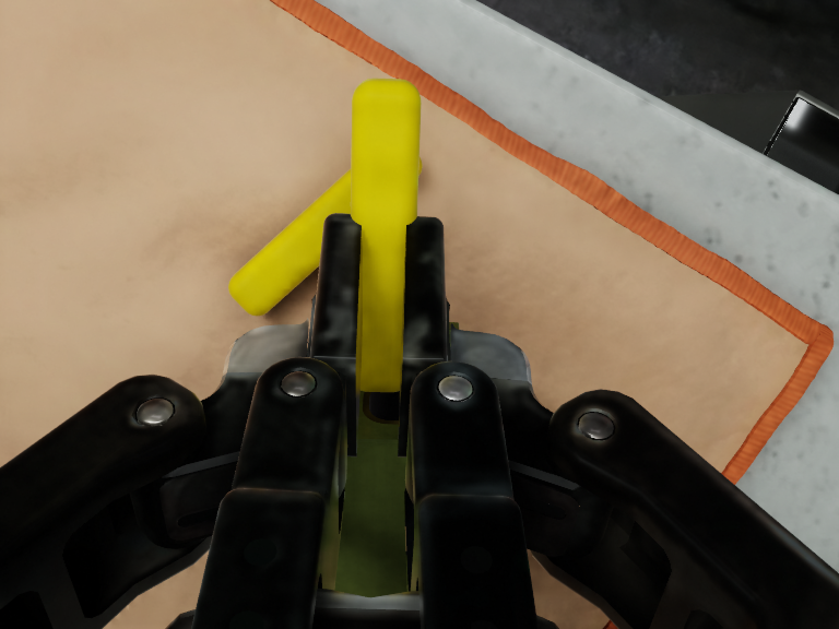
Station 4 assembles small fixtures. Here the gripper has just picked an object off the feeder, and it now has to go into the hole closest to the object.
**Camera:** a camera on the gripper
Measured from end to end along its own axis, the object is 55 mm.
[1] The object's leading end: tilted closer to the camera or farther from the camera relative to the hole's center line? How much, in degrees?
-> Closer, 10°
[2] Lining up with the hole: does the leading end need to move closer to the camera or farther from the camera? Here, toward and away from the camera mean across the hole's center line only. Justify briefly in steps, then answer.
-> Leading end at (379, 387), hole at (403, 402)
Gap along the axis ≈ 0.4 mm
Pushed straight in, it lands at (379, 389)
Its miss has a component of 12.7 px farther from the camera
Scale that way ≈ 3.09 px/mm
Offset = 12.7 / 3.09 = 4.1 mm
Final answer: Closer
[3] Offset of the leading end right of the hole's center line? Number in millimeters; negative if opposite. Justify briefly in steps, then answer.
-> Leading end at (379, 387), hole at (403, 402)
Gap along the axis ≈ 0.4 mm
Pushed straight in, it lands at (379, 389)
Its miss has a component of 23.8 px left
Scale that way ≈ 5.52 px/mm
Offset = 23.8 / 5.52 = 4.3 mm
Final answer: -4.3
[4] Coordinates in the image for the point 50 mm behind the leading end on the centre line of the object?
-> (386, 110)
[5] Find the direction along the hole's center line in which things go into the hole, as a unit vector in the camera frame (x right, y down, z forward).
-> [-0.04, 0.87, 0.48]
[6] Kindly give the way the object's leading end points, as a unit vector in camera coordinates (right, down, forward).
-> [-0.04, 0.95, 0.32]
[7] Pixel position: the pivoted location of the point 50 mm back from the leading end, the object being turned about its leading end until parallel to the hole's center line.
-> (385, 122)
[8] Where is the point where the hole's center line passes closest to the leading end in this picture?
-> (403, 401)
